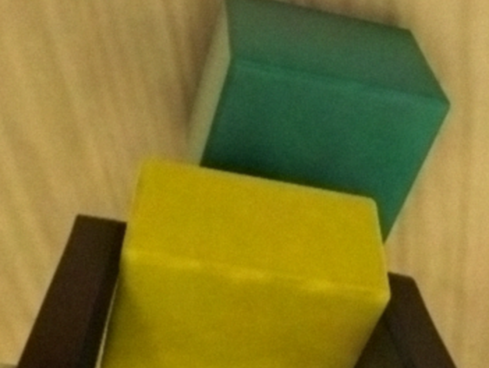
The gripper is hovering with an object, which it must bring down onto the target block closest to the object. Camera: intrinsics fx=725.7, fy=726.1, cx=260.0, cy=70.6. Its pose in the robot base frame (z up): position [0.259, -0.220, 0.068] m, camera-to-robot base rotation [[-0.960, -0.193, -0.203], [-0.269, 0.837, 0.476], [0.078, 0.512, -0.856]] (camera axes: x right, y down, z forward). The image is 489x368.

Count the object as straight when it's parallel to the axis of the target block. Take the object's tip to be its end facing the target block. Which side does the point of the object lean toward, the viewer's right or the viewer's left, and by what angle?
The viewer's right, 6°
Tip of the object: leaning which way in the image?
Right
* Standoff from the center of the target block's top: 10 mm
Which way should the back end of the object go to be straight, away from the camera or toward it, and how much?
Toward the camera, 3 degrees.
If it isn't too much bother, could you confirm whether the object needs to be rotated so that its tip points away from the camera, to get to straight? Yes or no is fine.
Yes
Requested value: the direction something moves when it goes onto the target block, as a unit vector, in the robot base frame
[0.00, 0.00, -1.00]
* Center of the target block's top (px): (313, 167)
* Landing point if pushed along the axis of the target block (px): (236, 196)
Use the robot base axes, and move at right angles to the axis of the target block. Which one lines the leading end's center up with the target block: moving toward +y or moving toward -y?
-y
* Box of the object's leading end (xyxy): [117, 152, 377, 319]
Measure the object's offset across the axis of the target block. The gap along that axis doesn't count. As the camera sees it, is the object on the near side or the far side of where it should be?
the far side
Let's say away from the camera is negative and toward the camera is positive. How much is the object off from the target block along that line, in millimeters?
-3 mm
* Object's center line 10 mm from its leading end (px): (237, 301)
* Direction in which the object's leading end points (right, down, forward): [0.01, -0.57, 0.82]
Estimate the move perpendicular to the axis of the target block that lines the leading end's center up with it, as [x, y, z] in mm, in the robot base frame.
[-10.2, -8.0, 0.0]
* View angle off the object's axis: 48 degrees
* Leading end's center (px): (240, 243)
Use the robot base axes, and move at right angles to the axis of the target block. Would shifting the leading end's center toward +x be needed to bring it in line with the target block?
No
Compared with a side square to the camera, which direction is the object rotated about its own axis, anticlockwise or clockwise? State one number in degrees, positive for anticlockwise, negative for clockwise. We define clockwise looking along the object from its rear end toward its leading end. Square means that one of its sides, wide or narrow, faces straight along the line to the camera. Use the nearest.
-11
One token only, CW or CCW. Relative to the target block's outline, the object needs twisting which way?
CW
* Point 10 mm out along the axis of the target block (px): (323, 211)
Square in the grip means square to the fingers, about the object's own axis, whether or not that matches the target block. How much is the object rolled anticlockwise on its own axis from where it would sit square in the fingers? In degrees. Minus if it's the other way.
2
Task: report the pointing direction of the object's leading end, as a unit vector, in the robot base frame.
[-0.07, -0.09, -0.99]
